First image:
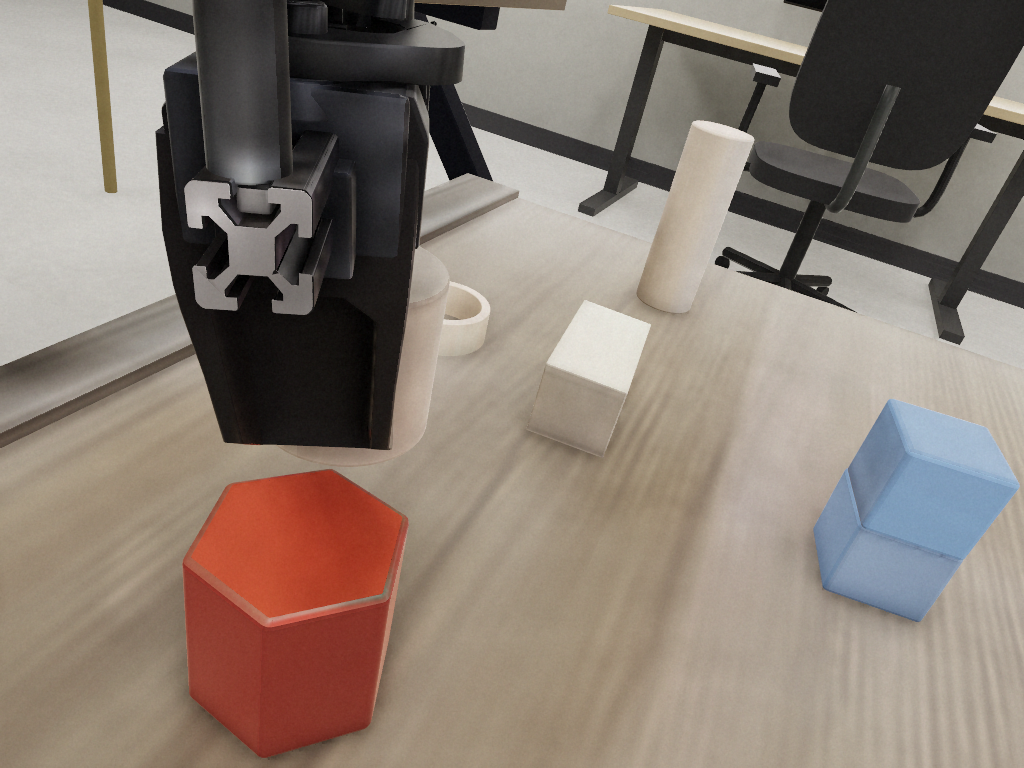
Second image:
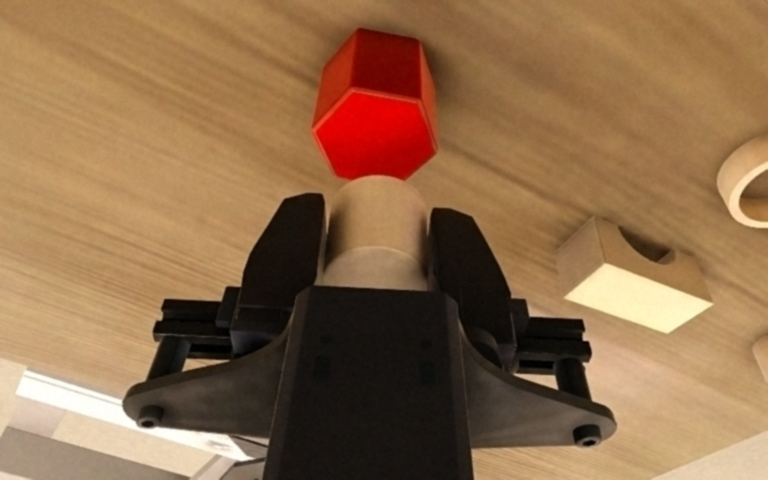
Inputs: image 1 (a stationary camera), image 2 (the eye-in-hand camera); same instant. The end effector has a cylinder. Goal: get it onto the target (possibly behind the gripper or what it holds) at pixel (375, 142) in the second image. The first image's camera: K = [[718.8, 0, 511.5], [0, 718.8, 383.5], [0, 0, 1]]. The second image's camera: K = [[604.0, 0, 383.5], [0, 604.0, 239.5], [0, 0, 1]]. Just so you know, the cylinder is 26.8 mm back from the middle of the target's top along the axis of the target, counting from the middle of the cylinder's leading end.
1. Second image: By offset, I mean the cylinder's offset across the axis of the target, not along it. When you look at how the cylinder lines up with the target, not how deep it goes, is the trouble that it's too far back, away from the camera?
Yes
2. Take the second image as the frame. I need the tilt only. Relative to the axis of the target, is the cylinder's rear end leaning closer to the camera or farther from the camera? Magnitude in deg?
closer, 1 degree
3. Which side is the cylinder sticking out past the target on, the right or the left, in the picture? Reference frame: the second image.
right
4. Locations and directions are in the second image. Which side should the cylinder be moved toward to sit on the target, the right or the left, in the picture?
left
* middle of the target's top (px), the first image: (303, 534)
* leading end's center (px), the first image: (344, 416)
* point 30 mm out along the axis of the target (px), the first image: (313, 406)
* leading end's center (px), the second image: (378, 210)
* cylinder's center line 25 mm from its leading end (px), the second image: (375, 273)
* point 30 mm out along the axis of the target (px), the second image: (371, 205)
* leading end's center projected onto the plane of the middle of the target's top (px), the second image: (382, 155)
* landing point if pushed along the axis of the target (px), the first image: (332, 528)
